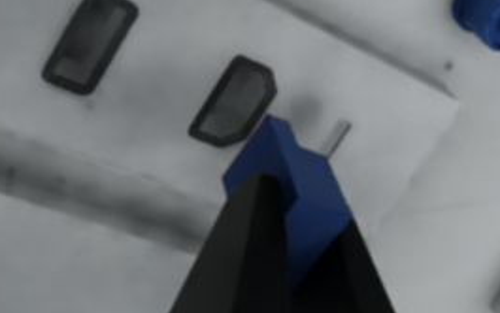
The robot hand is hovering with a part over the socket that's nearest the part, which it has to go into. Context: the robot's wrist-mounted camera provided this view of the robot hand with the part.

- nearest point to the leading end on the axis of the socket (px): (257, 151)
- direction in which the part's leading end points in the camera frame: [-0.24, -0.48, 0.85]
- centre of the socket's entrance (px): (236, 105)
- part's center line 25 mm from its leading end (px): (290, 240)
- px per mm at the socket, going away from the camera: 3.7
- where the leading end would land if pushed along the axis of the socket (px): (238, 105)
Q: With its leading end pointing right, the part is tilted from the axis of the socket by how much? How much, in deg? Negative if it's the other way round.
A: 3.7
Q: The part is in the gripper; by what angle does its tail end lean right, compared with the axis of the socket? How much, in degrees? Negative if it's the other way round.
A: -3.7
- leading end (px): (259, 151)
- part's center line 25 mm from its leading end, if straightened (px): (295, 229)
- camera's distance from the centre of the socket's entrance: 16.9 cm
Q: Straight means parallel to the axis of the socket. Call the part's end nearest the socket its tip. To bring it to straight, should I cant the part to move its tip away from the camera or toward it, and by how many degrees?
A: Tip away from the camera, 4.7°
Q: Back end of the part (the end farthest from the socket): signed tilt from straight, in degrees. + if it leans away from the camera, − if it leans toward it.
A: 4.7°
